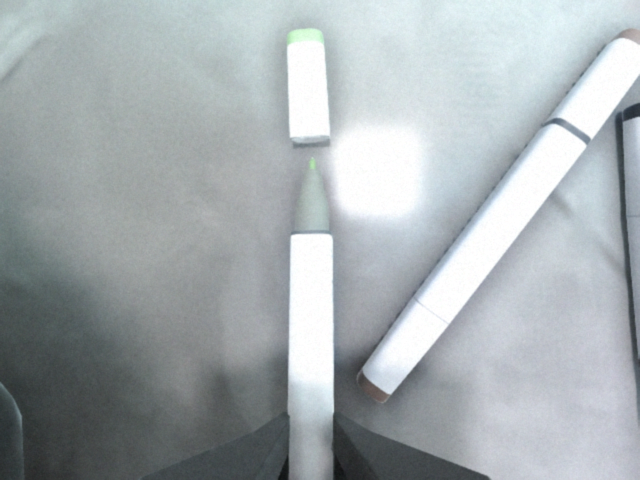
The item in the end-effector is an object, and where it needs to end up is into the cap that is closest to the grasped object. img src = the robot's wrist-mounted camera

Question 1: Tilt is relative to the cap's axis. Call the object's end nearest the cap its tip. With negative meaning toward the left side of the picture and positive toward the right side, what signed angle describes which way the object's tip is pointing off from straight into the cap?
+2.9°

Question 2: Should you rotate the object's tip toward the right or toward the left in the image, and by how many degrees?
Toward the left, 2.9°

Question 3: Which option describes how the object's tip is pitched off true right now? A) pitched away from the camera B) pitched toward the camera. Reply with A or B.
A

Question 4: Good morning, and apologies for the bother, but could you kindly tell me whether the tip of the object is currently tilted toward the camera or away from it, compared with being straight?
Away

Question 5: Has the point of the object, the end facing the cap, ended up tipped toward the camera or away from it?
Away from it
